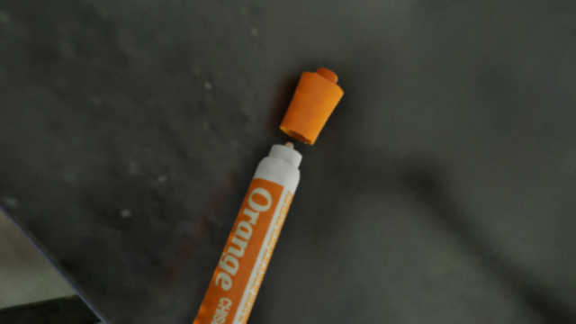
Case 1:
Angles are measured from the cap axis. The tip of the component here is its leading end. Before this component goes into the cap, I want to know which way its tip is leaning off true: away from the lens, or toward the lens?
Away from the lens
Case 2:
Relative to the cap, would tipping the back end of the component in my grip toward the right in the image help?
No
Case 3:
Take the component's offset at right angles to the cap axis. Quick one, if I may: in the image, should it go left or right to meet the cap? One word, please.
right
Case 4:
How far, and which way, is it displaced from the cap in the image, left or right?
0.7 mm left
